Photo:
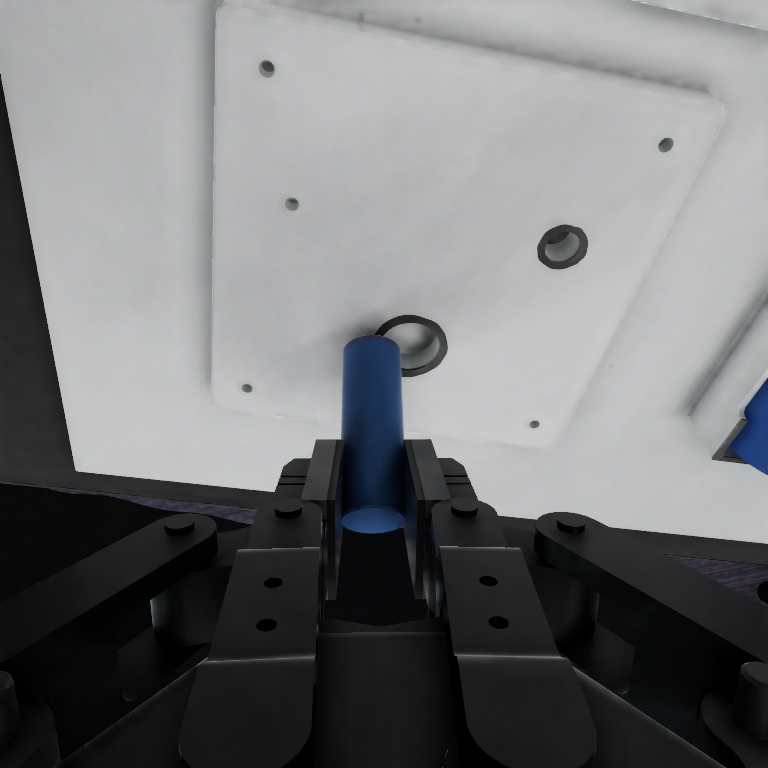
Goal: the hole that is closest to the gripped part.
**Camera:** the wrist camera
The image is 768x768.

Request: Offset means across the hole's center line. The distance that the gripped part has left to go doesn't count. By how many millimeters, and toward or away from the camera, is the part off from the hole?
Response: 2 mm toward the camera.
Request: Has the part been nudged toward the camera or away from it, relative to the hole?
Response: Toward it
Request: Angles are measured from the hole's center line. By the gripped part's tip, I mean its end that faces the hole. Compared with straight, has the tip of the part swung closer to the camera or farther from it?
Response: closer
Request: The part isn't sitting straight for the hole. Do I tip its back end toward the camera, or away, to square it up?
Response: Toward
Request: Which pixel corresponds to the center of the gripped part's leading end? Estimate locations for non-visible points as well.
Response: (371, 351)
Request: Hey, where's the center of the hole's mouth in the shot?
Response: (409, 347)
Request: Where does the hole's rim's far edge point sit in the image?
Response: (409, 370)
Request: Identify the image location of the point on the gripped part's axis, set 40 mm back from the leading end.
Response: (373, 482)
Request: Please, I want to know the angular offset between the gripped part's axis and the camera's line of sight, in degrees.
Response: 53°
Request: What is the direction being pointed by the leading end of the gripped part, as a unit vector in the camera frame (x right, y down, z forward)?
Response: [-0.02, -0.83, 0.56]
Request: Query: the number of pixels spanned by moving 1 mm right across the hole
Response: 3.5
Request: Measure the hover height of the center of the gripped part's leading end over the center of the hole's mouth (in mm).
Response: 4 mm
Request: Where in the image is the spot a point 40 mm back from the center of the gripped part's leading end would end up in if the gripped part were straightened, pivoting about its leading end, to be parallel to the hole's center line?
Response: (372, 458)
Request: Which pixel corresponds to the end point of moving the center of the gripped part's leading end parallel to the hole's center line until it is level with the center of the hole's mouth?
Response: (371, 342)
